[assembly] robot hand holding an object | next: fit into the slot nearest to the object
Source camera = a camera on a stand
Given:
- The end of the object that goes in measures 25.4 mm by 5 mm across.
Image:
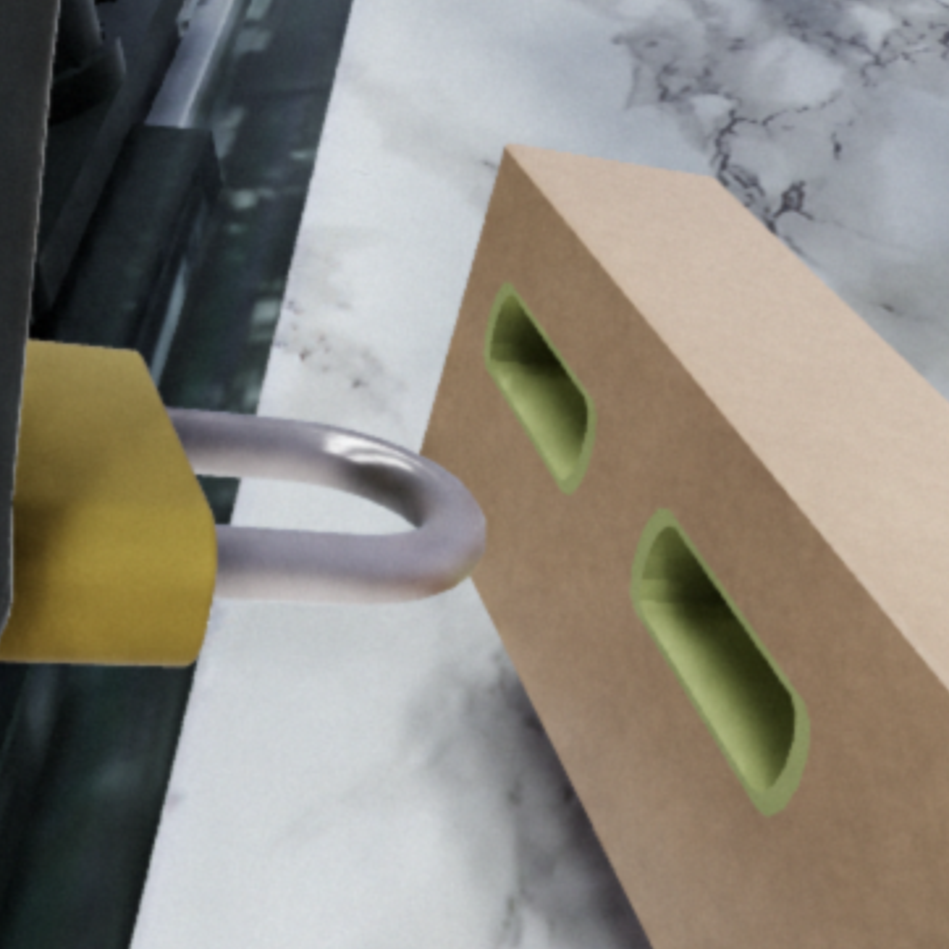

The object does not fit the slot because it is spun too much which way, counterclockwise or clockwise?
counterclockwise
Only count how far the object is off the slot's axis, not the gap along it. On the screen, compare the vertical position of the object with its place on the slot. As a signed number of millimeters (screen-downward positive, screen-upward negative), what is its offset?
-9.8 mm
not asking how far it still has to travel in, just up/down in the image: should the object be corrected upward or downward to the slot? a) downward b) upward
a
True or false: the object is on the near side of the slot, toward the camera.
True
